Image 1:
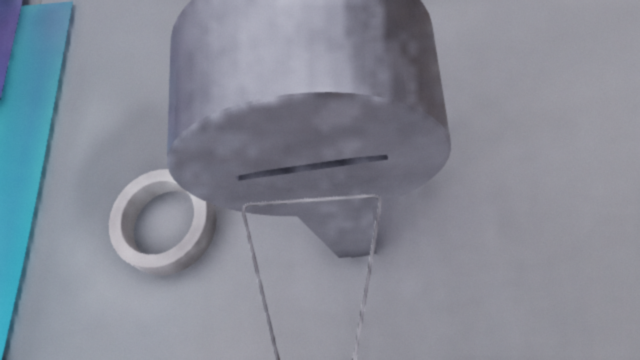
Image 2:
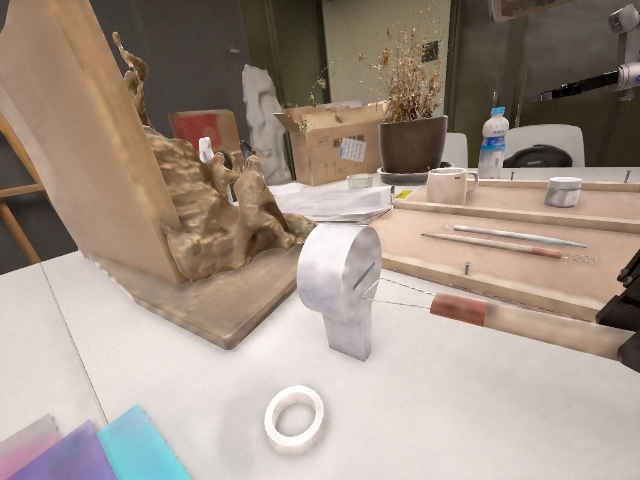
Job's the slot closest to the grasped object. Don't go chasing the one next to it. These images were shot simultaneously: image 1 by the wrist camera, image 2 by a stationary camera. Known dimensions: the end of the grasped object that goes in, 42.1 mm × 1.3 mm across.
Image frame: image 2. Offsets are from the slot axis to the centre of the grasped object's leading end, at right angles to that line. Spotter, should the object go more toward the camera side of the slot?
Yes
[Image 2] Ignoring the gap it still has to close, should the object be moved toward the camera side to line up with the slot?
Yes
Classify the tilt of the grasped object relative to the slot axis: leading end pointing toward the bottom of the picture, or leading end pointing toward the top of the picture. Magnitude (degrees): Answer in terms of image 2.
0°
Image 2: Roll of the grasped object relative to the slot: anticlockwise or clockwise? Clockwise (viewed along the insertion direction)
Clockwise
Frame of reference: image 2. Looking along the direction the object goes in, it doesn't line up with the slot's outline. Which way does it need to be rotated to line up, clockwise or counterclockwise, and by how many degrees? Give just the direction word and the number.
counterclockwise 8
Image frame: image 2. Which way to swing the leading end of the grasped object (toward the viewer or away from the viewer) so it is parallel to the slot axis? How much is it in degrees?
Toward, 1°
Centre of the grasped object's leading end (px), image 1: x=311, y=198
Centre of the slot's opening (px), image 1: x=310, y=167
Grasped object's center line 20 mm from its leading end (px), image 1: x=314, y=262
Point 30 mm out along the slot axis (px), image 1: x=316, y=267
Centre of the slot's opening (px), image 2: x=364, y=274
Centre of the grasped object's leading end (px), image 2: x=370, y=287
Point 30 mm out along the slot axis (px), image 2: x=400, y=282
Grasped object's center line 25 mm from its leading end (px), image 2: x=400, y=294
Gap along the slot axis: 5.7 mm
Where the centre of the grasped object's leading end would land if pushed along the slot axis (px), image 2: x=364, y=285
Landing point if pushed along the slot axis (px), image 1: x=310, y=180
